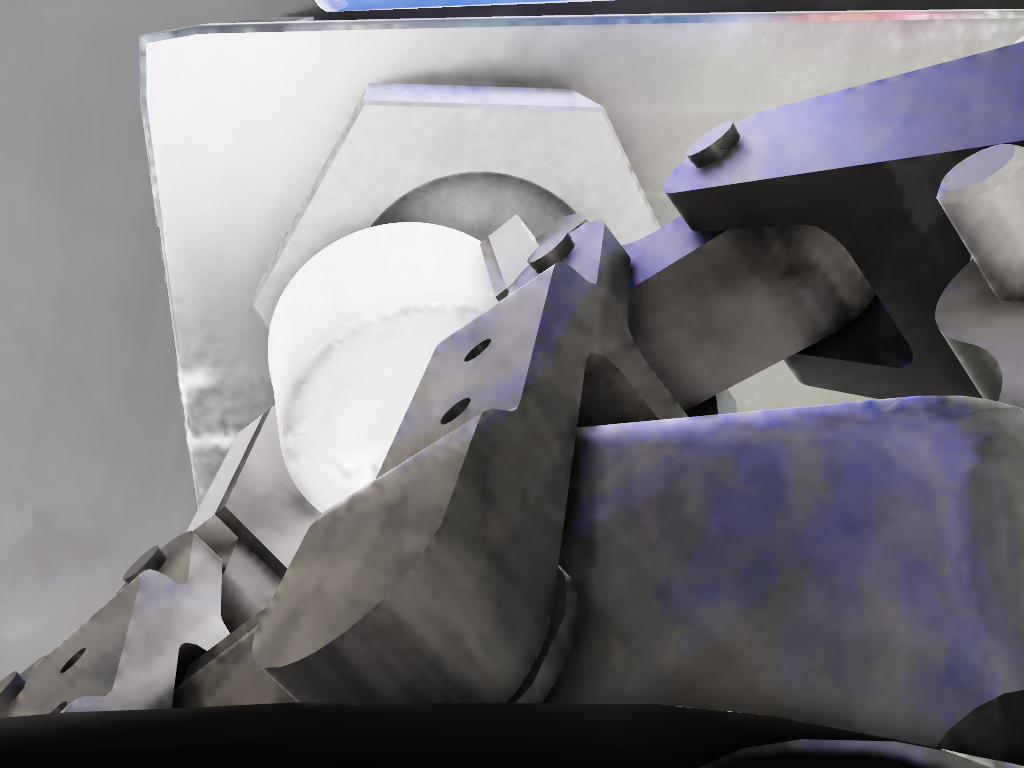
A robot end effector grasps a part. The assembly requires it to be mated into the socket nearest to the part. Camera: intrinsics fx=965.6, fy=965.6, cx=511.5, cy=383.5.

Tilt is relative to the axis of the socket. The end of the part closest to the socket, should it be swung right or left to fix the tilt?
It should be swung right.
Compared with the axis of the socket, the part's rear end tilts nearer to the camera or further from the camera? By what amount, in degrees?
further, 11 degrees
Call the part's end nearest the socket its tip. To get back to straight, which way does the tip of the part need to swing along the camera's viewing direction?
Away from the camera
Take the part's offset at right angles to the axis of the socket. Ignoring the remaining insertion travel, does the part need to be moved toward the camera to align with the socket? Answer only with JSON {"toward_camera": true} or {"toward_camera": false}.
{"toward_camera": true}
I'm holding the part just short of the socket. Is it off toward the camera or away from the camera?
It's off away from the camera.
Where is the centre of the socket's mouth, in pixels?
(479, 306)
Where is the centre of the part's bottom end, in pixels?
(404, 346)
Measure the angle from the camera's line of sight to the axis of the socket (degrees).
18 degrees
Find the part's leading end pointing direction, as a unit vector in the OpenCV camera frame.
[-0.23, -0.52, 0.82]
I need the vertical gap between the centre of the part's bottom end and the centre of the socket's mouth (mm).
5.0 mm
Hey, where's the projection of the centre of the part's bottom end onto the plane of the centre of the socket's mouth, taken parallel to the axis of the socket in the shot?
(404, 335)
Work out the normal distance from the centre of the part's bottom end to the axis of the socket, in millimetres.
12.8 mm
